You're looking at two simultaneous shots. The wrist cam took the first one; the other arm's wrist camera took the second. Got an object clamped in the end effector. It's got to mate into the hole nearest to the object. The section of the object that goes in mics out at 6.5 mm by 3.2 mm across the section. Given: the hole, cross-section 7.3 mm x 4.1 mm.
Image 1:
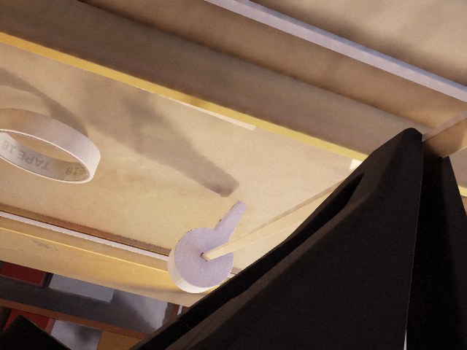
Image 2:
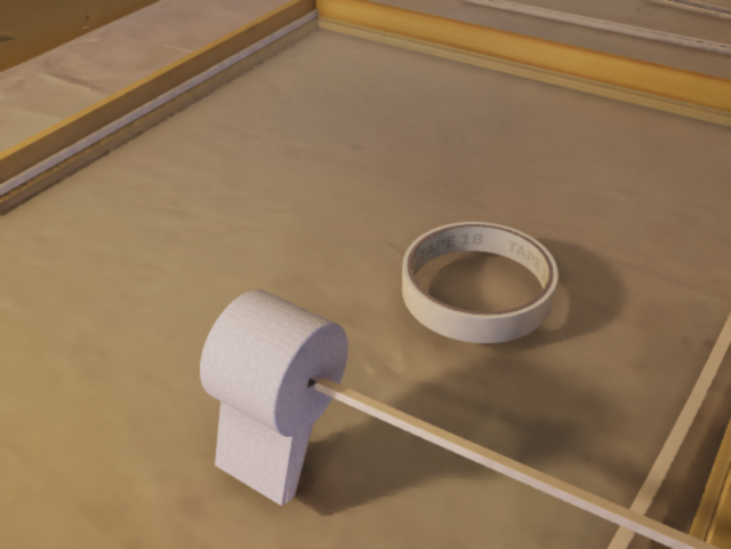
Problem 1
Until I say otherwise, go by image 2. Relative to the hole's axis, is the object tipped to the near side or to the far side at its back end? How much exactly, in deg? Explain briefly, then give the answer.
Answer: Leading end at (319, 383)
50 mm back along its center line: (433, 432)
If it were straight, that would be at (432, 440)
The difference has a component of 2.6 px to the near side
At about 0.84 px/mm, that's 2.6 / 0.84 = 3.1 mm
Its back end leans asin(3.1 / 50) = 4° that way, so its leading end points to the far side
Answer: near side, 4°

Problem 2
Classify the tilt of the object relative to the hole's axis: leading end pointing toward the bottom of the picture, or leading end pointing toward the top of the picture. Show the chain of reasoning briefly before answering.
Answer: Leading end at (319, 383)
50 mm back along its center line: (433, 432)
If it were straight, that would be at (432, 440)
The difference has a component of 7.6 px toward the top of the picture
At about 2.87 px/mm, that's 7.6 / 2.87 = 2.6 mm
Its back end leans asin(2.6 / 50) = 3° that way, so its leading end points toward the bottom of the picture
Answer: down
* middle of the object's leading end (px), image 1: (205, 256)
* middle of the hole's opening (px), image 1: (204, 256)
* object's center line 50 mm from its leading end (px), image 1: (221, 249)
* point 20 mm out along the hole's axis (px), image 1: (210, 252)
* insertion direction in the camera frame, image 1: [-0.29, 0.36, 0.89]
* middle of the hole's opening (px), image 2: (313, 380)
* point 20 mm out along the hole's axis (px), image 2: (356, 402)
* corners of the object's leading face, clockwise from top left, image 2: (315, 382), (324, 377), (323, 384), (314, 389)
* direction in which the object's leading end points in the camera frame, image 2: [-0.83, -0.28, 0.49]
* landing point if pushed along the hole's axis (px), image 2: (313, 380)
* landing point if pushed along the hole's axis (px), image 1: (204, 257)
